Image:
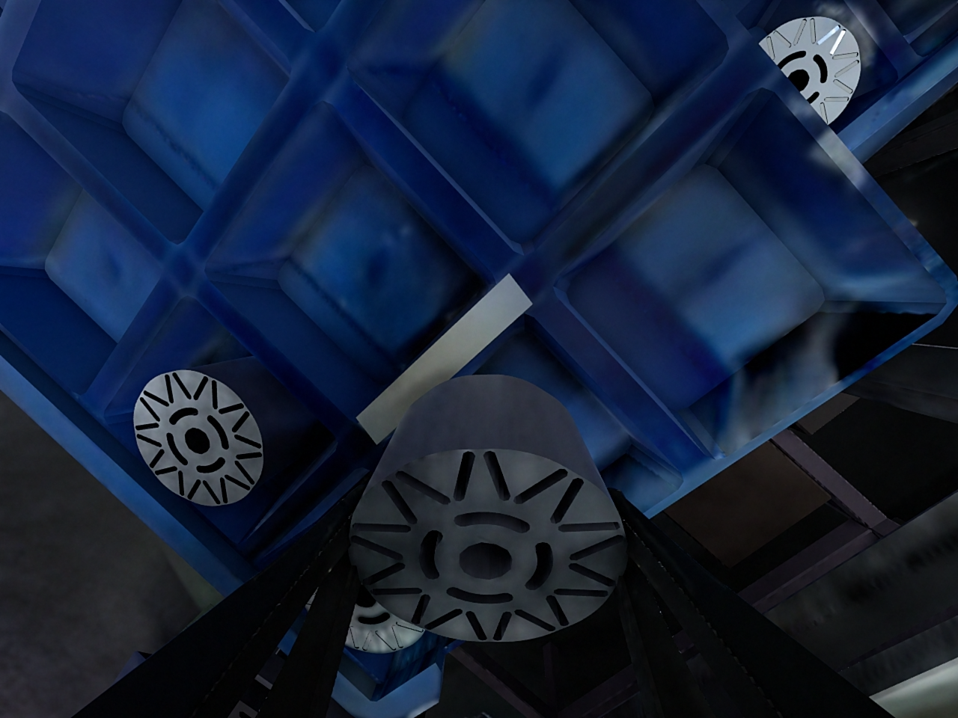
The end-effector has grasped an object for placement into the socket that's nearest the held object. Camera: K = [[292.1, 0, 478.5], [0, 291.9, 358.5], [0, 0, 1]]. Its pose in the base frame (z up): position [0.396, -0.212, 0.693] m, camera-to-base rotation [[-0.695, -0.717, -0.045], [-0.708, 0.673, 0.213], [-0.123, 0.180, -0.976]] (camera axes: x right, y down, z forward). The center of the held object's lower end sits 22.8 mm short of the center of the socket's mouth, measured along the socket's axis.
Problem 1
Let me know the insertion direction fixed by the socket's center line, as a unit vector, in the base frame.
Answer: [0.00, 0.00, -1.00]
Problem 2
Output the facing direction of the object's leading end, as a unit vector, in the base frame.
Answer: [0.19, -0.07, -0.98]
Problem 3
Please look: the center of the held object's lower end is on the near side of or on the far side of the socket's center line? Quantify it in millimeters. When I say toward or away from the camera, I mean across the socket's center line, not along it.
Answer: near side, 14 mm
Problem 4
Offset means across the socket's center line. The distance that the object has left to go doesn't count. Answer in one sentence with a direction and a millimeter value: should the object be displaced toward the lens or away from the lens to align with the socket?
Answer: It should be displaced 14 mm away from the lens.
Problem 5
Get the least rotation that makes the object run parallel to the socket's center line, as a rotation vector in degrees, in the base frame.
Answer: [4, 11, 0]
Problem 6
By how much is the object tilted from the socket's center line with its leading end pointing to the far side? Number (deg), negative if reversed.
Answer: -11
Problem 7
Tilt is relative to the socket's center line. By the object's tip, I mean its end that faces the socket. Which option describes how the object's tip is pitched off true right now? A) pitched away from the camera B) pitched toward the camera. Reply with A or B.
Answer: B
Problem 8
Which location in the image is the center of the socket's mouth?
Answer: [524, 463]
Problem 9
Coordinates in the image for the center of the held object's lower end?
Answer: [486, 459]
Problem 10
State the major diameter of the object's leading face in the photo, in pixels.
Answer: 188 px
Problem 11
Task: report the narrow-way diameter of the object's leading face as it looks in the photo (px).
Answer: 151 px
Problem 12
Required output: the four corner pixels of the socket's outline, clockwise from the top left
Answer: [377, 447], [524, 306], [690, 481], [524, 593]
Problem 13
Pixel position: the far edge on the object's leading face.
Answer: [484, 526]
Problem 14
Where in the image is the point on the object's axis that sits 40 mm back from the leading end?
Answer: [485, 559]
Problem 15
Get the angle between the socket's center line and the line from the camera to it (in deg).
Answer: 30 deg
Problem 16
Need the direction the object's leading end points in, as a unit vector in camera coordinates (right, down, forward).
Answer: [0.03, -0.36, 0.93]
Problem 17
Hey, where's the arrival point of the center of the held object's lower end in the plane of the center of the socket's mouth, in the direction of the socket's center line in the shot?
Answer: [491, 434]
